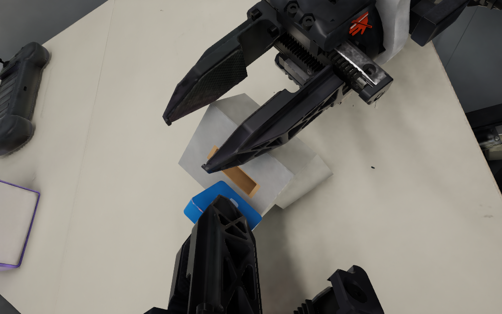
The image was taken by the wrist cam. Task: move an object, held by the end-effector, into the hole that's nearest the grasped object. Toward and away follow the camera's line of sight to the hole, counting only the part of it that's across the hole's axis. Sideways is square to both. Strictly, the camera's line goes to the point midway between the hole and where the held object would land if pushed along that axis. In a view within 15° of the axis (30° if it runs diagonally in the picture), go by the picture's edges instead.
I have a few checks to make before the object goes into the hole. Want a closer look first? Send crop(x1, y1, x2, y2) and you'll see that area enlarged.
crop(170, 130, 330, 290)
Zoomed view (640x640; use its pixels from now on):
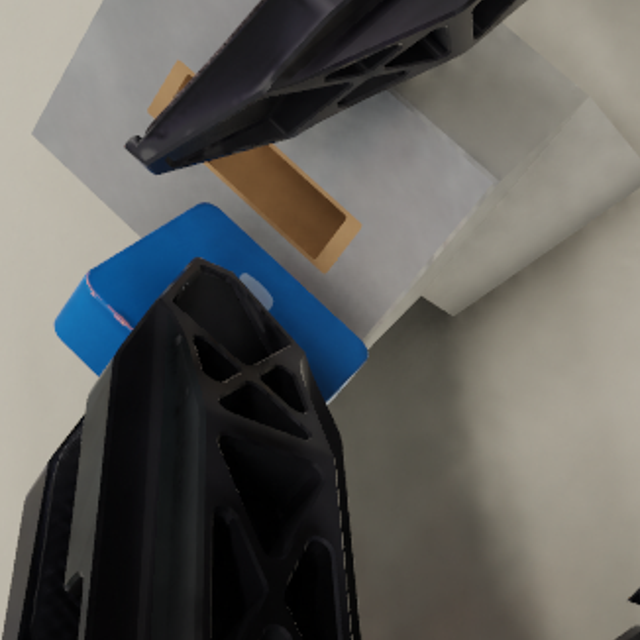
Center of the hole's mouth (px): (251, 166)
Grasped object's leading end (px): (273, 293)
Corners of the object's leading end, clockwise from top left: (209, 197), (373, 349), (338, 390), (178, 241)
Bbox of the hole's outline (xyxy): [160, 72, 347, 260]
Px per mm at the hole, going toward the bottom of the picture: 6.6
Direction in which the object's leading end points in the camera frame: [0.42, -0.24, 0.87]
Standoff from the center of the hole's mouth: 14 mm
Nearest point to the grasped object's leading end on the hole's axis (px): (200, 199)
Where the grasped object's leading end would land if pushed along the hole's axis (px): (320, 255)
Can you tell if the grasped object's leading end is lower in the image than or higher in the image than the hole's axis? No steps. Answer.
Lower
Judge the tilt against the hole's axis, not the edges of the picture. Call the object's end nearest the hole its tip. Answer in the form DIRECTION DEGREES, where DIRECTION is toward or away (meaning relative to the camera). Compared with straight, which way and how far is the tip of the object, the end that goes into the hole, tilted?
away 4.4
